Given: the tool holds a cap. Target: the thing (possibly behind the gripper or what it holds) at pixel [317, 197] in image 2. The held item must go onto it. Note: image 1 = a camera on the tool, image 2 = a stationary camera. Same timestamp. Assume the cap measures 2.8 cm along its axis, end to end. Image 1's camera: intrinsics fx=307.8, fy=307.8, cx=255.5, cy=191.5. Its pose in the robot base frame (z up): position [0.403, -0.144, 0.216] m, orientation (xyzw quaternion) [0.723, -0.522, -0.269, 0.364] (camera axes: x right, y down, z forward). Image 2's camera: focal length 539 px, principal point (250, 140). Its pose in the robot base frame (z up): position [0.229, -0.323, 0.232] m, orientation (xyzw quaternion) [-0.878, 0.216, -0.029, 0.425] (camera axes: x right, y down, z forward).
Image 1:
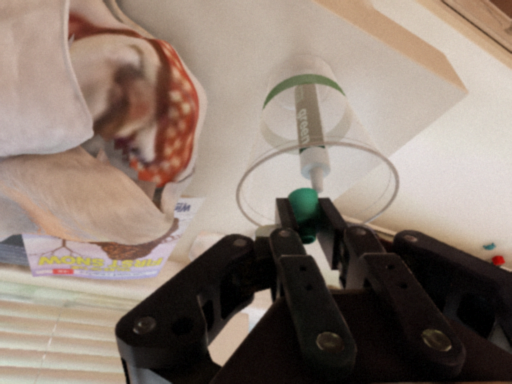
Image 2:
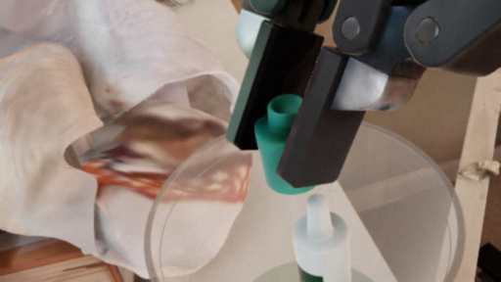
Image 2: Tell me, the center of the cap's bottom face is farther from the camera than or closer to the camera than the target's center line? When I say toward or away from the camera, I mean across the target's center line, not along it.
farther
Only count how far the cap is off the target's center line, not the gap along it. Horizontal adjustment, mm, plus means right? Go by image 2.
6 mm
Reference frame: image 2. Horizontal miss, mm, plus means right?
-6 mm
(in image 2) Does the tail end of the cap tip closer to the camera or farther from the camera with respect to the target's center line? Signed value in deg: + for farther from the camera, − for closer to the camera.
0
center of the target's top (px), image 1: (318, 192)
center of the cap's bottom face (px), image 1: (302, 196)
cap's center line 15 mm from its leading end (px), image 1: (304, 219)
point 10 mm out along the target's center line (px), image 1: (320, 207)
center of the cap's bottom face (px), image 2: (294, 175)
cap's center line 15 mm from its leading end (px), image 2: (290, 138)
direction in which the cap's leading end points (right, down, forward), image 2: [0.14, 0.76, 0.64]
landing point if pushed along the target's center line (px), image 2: (295, 182)
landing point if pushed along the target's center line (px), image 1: (301, 192)
